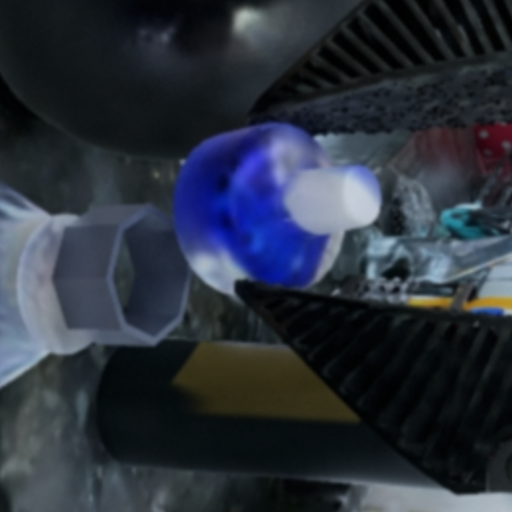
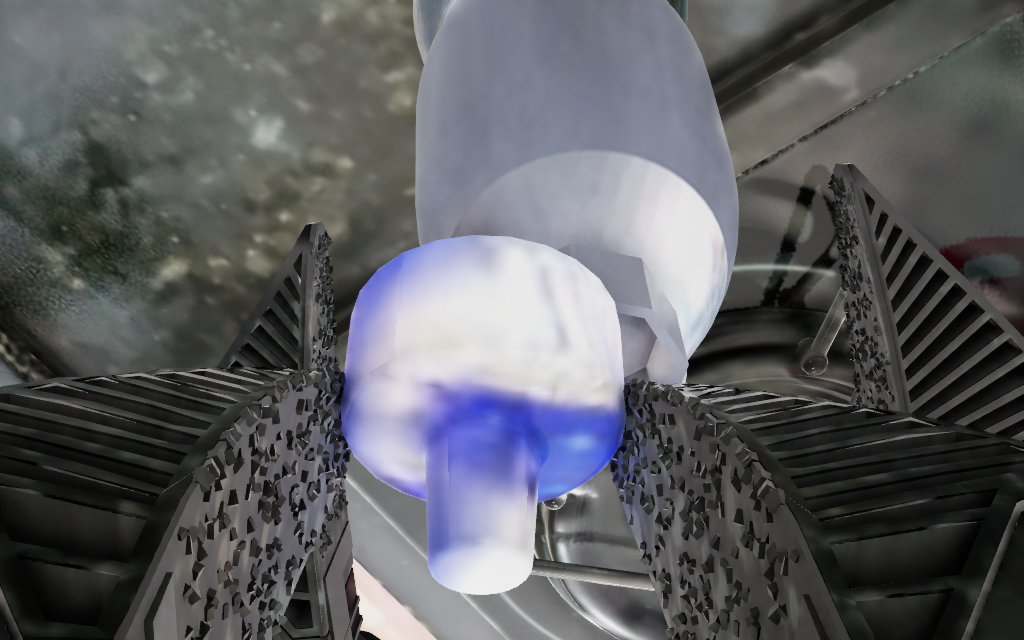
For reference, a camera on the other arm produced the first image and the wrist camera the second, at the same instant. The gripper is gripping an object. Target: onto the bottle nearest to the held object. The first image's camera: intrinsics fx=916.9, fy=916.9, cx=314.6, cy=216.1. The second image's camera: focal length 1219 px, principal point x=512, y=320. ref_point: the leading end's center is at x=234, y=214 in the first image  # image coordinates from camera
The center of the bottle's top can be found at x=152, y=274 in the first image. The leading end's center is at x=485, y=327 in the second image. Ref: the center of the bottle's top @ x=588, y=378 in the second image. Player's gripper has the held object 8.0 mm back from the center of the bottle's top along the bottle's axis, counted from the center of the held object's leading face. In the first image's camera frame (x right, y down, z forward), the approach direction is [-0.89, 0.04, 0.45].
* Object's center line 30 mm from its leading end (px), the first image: x=359, y=195
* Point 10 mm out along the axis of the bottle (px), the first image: x=200, y=274
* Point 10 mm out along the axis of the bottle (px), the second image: x=594, y=428
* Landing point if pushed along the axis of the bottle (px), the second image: x=485, y=290
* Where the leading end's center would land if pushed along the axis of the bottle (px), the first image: x=198, y=216
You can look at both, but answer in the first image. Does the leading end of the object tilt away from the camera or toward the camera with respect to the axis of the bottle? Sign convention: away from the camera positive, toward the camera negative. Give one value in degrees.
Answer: 15.4
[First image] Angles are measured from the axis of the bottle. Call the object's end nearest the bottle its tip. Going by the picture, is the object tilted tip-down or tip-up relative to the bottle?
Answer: tip-down
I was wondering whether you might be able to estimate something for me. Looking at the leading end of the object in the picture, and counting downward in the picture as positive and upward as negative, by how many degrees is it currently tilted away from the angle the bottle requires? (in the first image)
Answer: +3.5°
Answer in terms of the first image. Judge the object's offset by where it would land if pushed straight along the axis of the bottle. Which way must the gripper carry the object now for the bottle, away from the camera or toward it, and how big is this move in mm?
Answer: Toward the camera, 14.8 mm.
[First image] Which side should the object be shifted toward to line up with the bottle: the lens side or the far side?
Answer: the lens side
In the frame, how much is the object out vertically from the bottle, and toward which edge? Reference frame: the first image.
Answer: 10.3 mm, toward the top edge
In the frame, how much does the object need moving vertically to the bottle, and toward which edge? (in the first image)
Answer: 10.3 mm, toward the bottom edge
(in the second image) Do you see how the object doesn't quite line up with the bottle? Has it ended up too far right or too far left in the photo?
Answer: It's ended up too far left.
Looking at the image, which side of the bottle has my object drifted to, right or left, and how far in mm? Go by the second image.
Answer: Left, 11.7 mm
